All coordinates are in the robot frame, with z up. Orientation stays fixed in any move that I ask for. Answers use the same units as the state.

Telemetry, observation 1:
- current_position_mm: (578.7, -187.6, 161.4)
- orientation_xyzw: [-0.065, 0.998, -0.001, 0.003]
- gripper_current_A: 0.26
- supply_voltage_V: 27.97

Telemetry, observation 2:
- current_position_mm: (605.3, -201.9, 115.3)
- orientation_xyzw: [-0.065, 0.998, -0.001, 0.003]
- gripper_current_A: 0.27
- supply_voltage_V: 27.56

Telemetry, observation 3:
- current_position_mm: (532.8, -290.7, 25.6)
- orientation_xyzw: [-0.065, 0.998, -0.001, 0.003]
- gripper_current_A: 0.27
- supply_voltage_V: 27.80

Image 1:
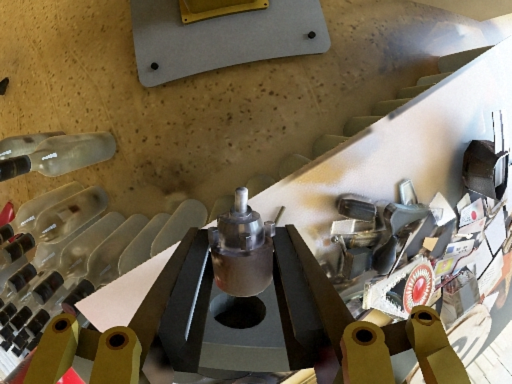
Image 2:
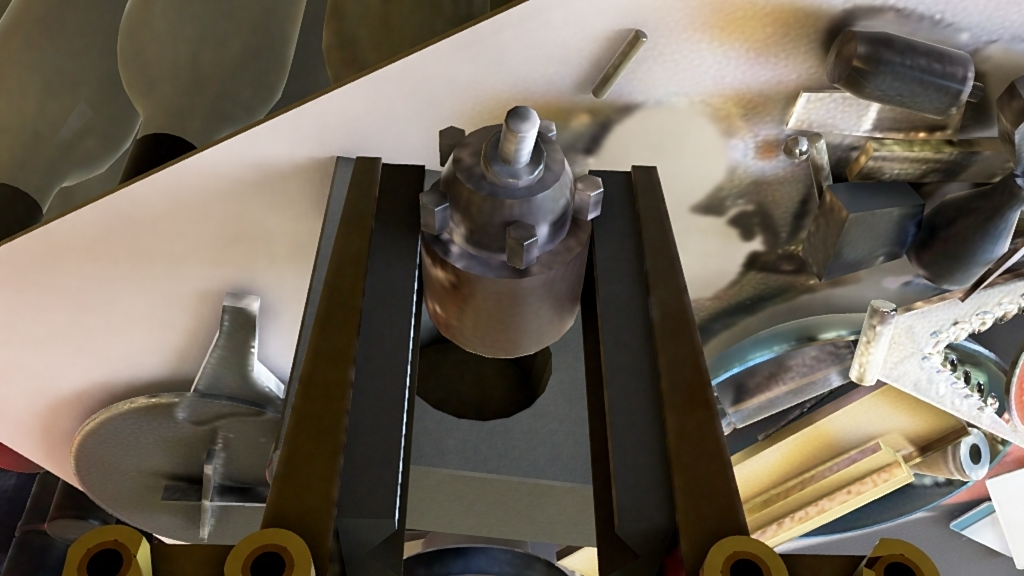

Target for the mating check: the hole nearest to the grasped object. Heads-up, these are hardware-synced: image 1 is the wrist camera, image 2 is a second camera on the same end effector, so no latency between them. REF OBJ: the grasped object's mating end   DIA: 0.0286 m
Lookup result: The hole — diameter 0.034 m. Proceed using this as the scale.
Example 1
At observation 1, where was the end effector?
(578.7, -187.6, 161.4)
